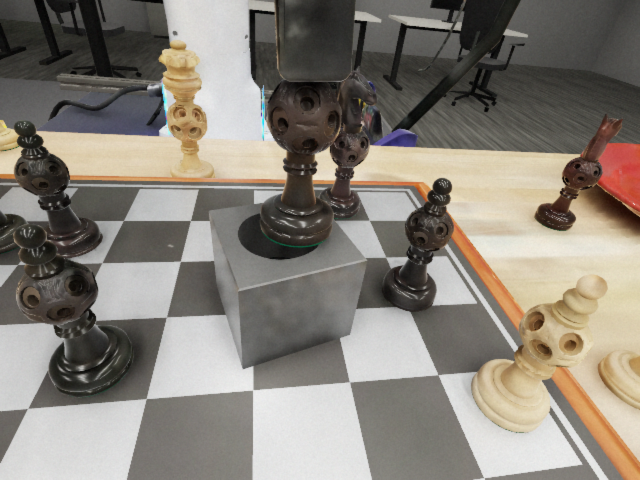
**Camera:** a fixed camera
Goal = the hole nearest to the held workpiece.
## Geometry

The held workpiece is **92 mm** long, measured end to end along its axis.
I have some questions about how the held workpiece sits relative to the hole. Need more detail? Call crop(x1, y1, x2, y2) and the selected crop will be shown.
crop(110, 70, 380, 340)
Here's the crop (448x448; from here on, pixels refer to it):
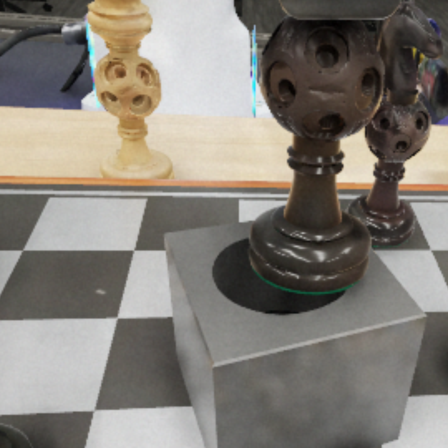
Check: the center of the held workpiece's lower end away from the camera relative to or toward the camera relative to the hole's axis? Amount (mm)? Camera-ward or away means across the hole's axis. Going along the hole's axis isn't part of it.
Away, 1 mm
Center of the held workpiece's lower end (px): (308, 265)
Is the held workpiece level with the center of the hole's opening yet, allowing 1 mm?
Yes
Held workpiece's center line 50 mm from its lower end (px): (326, 56)
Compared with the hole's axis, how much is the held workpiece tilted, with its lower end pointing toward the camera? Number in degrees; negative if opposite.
6
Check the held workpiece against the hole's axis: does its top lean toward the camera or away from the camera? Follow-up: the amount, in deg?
Away, 6°
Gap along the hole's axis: 1 mm
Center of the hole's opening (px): (282, 270)
